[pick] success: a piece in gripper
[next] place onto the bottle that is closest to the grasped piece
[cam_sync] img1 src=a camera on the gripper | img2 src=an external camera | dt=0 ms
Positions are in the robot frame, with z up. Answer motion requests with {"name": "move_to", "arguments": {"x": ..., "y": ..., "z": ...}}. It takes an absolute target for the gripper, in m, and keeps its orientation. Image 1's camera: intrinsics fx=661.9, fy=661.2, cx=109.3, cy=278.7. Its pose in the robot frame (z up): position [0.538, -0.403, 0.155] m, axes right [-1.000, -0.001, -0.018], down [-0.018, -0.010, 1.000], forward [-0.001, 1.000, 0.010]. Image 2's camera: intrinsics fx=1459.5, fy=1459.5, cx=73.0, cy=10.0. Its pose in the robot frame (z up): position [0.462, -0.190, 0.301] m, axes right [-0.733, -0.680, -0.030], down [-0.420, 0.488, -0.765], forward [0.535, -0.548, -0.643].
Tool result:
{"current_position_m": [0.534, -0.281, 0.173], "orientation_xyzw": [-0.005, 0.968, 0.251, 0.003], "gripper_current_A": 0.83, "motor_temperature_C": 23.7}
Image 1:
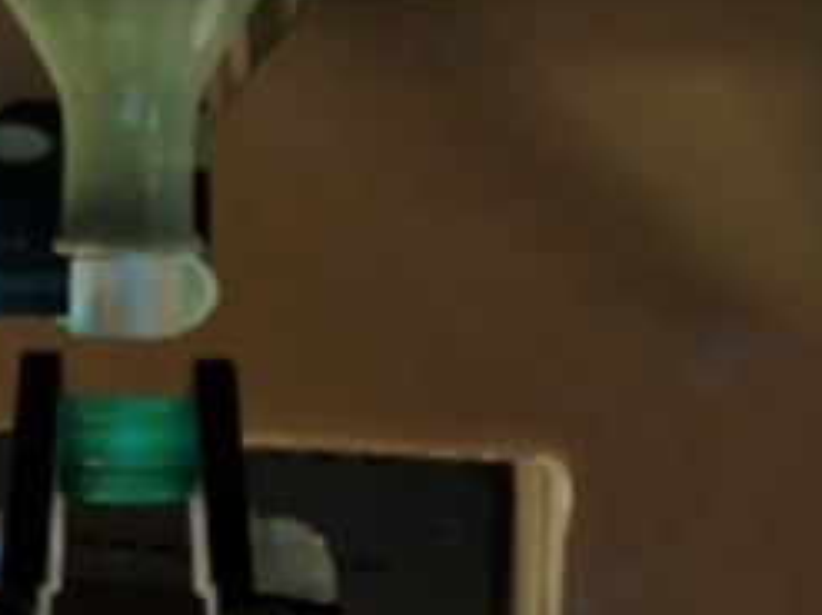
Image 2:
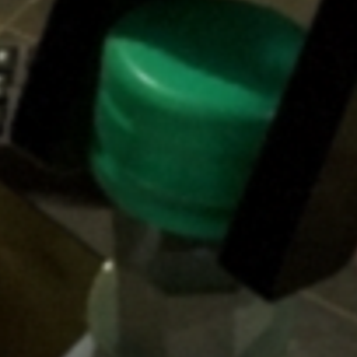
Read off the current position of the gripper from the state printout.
[0.534, -0.281, 0.173]
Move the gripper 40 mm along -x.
{"name": "move_to", "arguments": {"x": 0.494, "y": -0.281, "z": 0.173}}
